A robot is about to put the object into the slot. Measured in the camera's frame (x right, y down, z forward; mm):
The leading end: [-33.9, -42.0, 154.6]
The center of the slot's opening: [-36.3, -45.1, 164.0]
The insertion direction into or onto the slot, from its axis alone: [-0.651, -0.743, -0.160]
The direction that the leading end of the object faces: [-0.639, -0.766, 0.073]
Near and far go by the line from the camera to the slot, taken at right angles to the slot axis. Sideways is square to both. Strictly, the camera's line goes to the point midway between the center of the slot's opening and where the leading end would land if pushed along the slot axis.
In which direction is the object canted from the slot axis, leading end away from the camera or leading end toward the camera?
Away
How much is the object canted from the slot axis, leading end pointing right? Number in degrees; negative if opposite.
1
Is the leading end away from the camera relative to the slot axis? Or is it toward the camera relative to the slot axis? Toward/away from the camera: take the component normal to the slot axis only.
Toward
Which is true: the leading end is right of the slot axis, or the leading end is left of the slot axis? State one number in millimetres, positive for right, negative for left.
-0.1
